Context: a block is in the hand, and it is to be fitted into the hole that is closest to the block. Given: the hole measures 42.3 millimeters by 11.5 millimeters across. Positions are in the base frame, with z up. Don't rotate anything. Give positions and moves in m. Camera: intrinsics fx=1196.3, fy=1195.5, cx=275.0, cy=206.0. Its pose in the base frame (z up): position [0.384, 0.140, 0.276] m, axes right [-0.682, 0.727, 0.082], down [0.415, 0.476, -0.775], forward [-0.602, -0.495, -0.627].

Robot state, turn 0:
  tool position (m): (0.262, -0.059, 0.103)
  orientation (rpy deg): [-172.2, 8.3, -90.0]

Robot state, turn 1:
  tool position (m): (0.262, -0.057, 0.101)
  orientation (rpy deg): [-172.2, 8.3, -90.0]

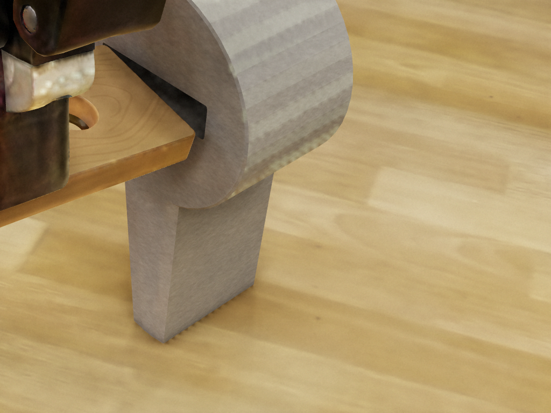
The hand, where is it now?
(0.262, -0.057, 0.101)
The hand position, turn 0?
(0.262, -0.059, 0.103)
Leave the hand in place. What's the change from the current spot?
(0.000, 0.000, 0.000)
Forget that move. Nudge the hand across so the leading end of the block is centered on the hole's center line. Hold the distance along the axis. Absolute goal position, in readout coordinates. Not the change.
(0.262, -0.060, 0.100)
